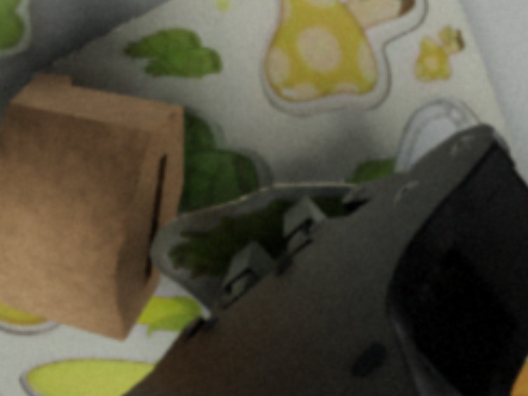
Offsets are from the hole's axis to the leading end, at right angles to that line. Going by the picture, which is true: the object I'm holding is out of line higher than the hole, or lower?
lower
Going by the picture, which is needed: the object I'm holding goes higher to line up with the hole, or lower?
higher
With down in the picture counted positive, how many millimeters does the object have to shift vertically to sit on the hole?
-6.4 mm
